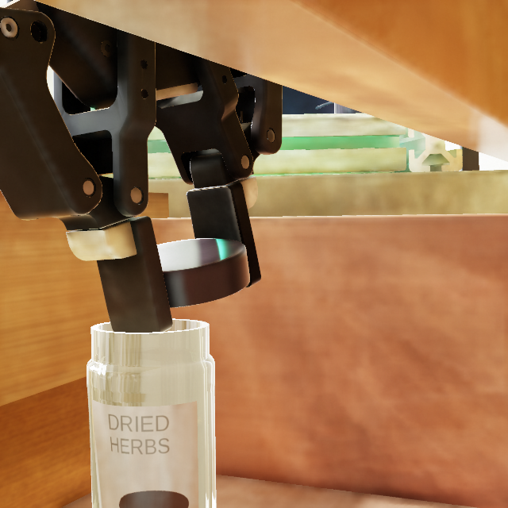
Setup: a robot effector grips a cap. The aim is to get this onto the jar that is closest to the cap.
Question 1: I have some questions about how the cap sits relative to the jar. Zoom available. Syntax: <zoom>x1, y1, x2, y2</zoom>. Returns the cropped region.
<zoom>50, 130, 350, 430</zoom>
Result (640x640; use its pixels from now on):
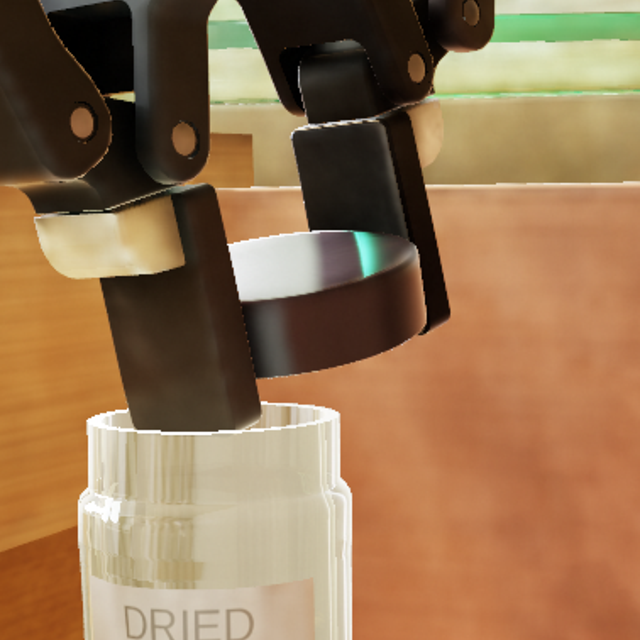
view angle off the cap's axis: 74°

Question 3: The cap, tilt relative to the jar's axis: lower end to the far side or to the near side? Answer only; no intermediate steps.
far side

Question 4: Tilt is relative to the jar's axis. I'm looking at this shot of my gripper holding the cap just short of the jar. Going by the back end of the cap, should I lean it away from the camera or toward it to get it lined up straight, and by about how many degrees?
Away from the camera, 11°

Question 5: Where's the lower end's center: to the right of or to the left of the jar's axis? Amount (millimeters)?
right, 13 mm

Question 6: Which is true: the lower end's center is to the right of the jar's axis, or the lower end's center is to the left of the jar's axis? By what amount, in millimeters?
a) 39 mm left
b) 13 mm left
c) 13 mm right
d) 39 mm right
c
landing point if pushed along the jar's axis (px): [293, 403]
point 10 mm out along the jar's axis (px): [212, 350]
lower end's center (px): [291, 335]

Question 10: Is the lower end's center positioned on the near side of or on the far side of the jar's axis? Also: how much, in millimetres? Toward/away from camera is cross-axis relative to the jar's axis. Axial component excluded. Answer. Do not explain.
far side, 13 mm

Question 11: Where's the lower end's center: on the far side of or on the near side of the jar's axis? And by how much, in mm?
far side, 13 mm

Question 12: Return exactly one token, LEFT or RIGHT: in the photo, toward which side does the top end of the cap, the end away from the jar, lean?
LEFT

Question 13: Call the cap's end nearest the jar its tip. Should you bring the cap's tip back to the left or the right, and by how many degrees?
The left, 6°
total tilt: 13°
